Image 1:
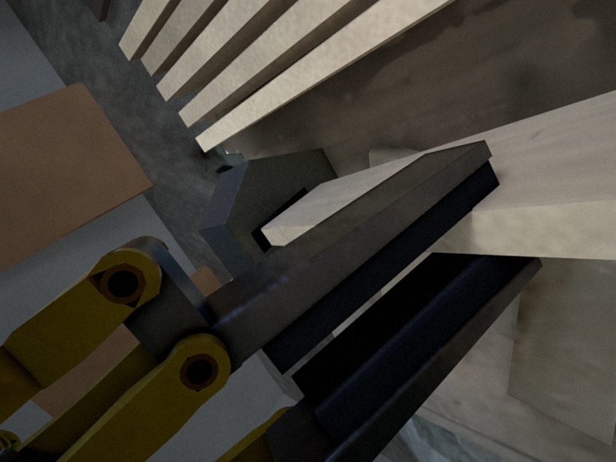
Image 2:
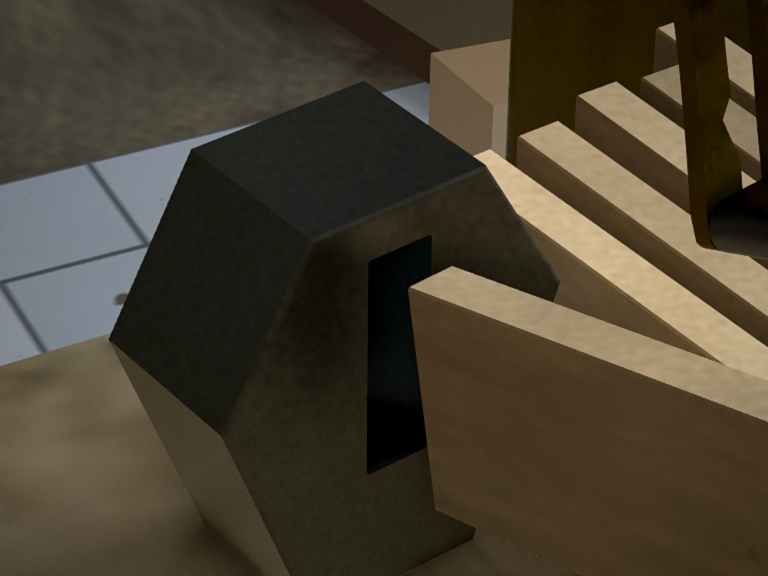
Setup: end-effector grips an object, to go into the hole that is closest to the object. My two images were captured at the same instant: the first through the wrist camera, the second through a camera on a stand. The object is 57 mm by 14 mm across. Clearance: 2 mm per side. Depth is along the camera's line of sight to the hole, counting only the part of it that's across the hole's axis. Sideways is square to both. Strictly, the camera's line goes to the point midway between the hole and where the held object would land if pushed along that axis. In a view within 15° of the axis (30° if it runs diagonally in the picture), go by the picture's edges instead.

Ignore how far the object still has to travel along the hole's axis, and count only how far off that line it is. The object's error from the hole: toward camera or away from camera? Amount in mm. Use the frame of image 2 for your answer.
Away from camera, 1.7 mm.
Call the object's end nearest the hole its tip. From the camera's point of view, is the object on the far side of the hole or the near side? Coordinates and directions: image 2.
The far side
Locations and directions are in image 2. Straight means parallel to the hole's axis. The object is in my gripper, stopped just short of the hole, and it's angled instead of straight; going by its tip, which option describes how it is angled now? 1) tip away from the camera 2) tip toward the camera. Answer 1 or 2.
1
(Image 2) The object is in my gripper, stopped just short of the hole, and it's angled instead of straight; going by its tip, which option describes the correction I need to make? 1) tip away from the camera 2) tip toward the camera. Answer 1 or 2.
2
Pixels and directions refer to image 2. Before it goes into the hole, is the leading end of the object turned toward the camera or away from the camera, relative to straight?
away
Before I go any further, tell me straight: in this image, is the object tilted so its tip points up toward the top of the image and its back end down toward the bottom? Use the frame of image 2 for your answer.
No
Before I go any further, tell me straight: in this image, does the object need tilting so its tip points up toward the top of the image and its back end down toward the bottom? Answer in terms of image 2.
Yes
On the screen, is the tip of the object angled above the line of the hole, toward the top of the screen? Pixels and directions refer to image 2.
No
